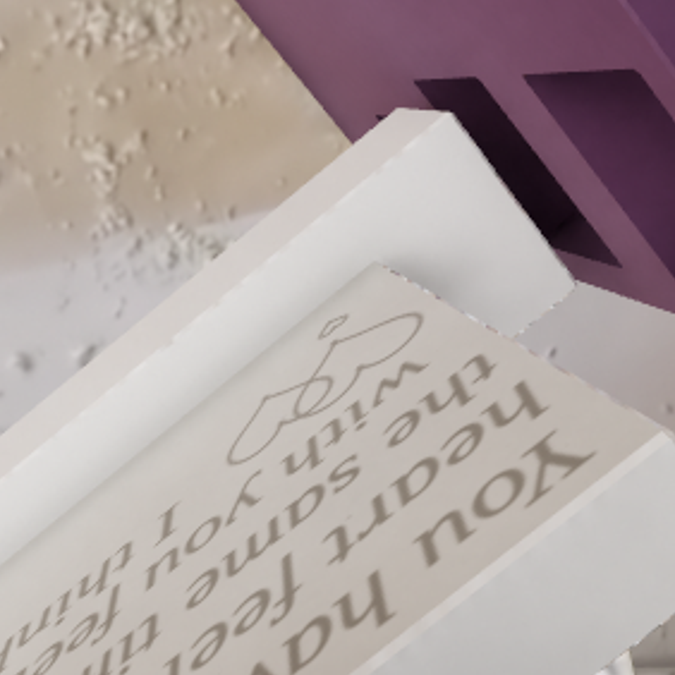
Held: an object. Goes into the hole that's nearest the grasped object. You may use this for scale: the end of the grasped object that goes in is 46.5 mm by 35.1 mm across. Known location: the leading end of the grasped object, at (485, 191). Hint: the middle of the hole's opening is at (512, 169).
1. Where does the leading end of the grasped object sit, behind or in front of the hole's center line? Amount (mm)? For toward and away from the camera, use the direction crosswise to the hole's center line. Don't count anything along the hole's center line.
Behind, 3 mm
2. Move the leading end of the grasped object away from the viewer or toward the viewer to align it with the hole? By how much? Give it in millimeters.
Toward, 3 mm
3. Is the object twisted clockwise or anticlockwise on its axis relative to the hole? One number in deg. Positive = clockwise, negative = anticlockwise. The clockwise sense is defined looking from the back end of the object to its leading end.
0
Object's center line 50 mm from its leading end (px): (306, 337)
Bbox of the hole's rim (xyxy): [412, 76, 624, 269]
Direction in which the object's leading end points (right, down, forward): [0.77, -0.63, -0.07]
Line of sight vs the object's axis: 77 degrees
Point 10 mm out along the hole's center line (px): (476, 200)
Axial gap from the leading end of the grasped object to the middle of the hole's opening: 6 mm
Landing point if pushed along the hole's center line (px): (508, 171)
